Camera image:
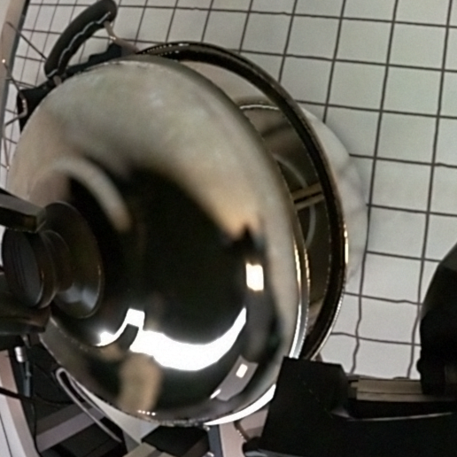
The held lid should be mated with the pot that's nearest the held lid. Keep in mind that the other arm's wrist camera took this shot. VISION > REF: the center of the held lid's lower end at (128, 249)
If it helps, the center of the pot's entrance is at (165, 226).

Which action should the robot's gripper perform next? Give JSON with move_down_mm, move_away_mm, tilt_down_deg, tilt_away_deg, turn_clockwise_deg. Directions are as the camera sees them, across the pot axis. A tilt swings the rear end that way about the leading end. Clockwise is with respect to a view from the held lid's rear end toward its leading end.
{"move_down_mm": -9.5, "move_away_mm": -11.0, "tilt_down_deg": -1, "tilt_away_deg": 1, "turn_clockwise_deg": 0}
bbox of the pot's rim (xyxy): [59, 45, 340, 395]
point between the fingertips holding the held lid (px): (42, 271)
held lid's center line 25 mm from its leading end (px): (98, 254)
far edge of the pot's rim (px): (63, 241)
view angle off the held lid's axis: 44°
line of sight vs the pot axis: 40°
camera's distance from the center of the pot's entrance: 26.1 cm
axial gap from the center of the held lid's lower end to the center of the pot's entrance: 25.3 mm
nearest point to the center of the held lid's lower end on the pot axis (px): (138, 230)
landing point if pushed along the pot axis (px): (155, 244)
